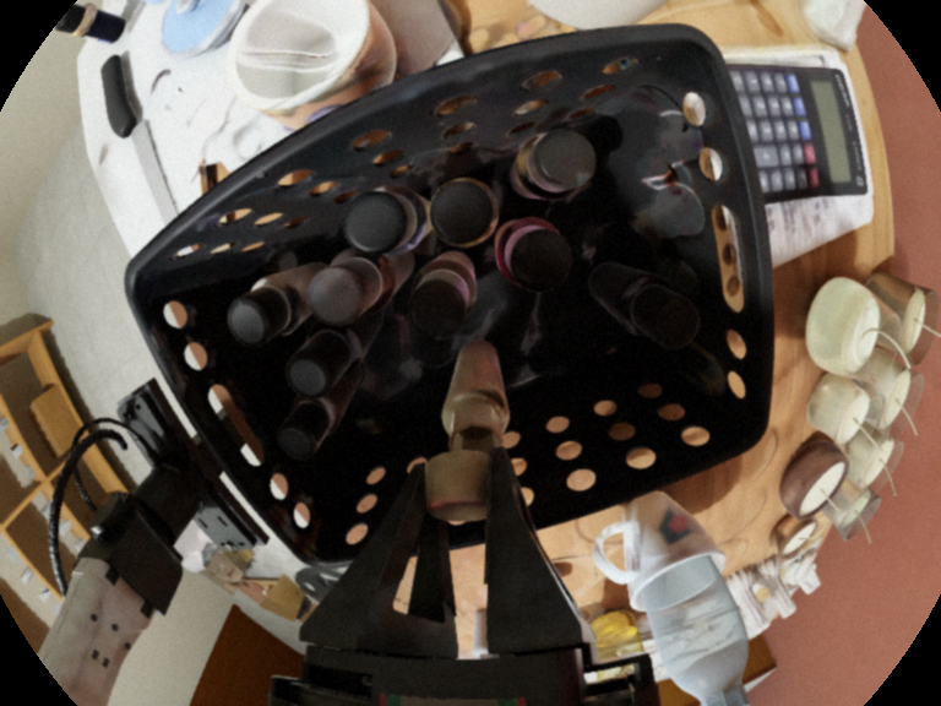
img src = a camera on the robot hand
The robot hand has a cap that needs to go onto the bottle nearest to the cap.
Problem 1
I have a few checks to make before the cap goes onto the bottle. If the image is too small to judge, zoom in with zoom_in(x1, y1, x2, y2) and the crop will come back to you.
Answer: zoom_in(390, 390, 540, 540)
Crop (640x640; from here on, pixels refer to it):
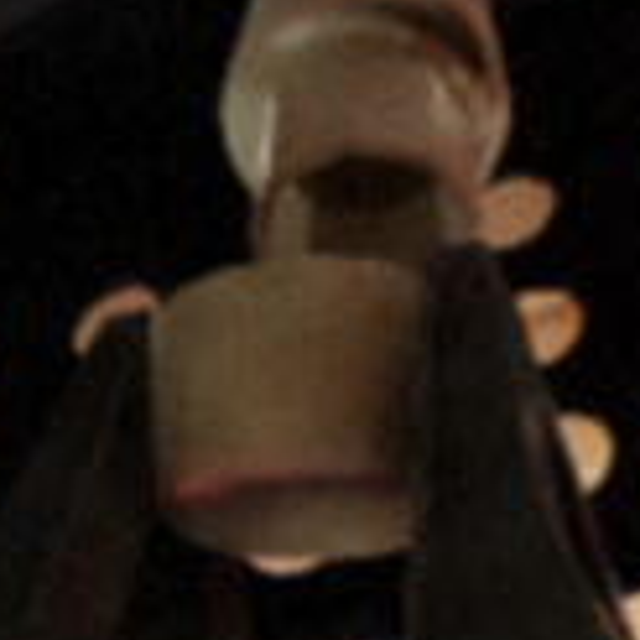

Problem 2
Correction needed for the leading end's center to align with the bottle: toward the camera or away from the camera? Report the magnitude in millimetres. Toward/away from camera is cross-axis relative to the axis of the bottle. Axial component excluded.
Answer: 0.2 mm toward

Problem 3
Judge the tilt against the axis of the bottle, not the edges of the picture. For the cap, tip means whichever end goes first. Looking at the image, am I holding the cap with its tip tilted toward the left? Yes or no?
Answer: Yes

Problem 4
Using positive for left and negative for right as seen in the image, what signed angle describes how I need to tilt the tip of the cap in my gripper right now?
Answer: -4°

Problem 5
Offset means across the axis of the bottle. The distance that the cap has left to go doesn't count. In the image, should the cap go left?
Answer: No

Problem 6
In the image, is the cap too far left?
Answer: Yes

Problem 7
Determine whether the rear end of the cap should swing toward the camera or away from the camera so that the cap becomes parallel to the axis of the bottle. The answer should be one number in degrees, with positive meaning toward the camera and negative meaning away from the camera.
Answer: +24

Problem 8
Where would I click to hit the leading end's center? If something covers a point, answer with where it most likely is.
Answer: (303, 317)

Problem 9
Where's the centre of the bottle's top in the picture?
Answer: (364, 234)

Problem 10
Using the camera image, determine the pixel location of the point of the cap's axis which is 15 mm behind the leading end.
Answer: (311, 472)

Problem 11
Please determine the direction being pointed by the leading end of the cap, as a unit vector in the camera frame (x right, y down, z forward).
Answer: [-0.06, -0.73, 0.68]

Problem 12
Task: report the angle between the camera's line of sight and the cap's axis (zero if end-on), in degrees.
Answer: 64

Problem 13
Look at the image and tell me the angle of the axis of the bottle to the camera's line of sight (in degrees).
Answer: 37

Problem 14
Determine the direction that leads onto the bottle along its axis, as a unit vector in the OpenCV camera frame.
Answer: [0.01, -0.38, 0.92]
